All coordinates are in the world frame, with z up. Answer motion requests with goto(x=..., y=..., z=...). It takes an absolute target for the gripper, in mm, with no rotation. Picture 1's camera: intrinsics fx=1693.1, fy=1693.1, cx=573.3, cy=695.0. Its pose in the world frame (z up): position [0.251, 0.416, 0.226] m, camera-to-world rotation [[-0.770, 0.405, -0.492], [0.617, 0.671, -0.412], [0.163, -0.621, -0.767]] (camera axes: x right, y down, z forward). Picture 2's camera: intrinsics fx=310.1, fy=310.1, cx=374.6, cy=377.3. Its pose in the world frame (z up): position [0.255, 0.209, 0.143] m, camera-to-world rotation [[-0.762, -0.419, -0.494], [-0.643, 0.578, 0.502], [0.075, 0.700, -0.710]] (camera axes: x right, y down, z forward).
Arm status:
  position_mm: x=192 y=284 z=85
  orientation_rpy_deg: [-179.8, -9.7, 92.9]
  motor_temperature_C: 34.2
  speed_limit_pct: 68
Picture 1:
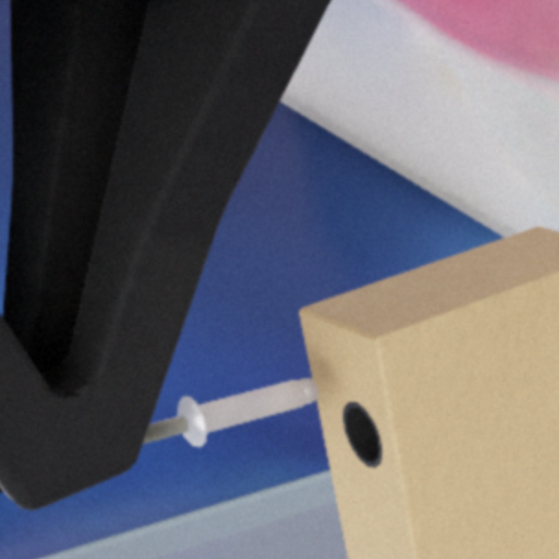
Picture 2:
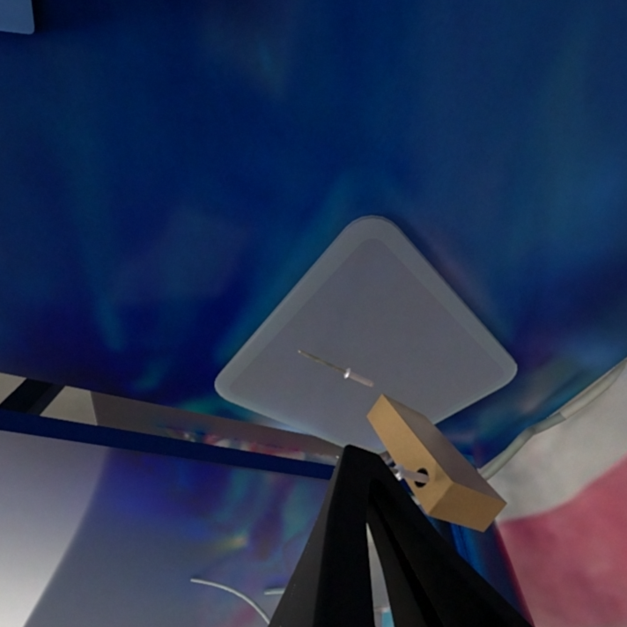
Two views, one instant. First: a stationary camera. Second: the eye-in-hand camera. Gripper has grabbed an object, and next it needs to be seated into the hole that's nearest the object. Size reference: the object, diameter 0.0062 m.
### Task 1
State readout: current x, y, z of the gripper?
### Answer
x=192 y=284 z=85
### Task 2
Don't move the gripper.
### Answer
goto(x=192, y=284, z=85)
